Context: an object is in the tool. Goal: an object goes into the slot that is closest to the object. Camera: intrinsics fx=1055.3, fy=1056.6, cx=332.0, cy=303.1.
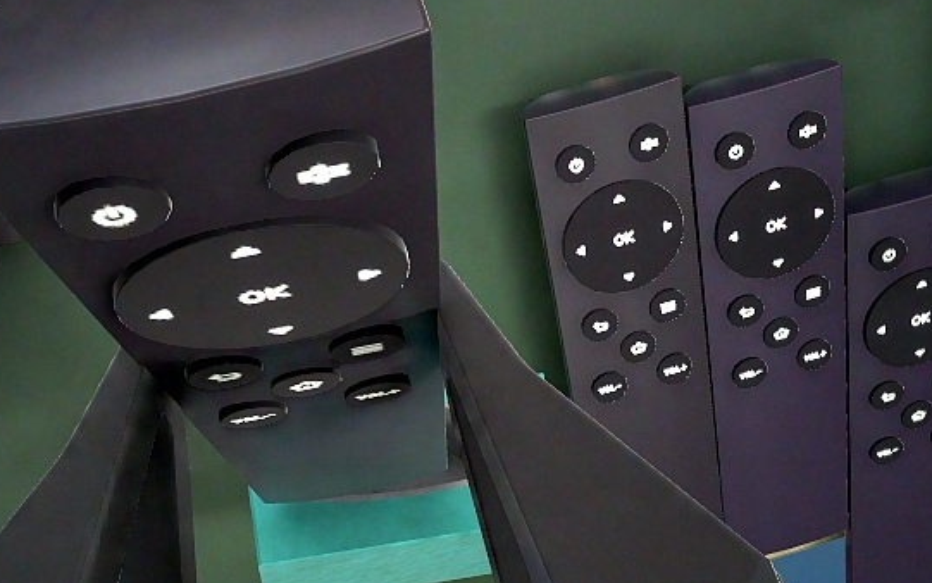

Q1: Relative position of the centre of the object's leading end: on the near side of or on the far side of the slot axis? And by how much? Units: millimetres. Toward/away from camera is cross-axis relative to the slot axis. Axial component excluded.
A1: Near side, 8.7 mm

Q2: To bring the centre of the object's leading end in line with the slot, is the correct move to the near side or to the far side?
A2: Far side

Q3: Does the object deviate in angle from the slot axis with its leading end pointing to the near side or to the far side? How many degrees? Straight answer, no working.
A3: Far side, 8°

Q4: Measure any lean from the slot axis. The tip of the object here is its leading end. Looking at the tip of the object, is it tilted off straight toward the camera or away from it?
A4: Away

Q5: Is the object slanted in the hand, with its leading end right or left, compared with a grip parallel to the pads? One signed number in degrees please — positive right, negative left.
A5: 0

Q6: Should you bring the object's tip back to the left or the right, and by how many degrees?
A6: The left, 5°

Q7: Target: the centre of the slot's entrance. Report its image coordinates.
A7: [405, 450]

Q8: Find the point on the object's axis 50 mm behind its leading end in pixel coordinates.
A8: [326, 400]

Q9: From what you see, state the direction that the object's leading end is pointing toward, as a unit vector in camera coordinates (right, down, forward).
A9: [0.11, 0.36, 0.93]

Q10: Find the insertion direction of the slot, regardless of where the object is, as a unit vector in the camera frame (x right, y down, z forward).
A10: [0.00, 0.48, 0.88]

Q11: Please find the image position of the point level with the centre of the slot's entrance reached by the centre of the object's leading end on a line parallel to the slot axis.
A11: [350, 478]
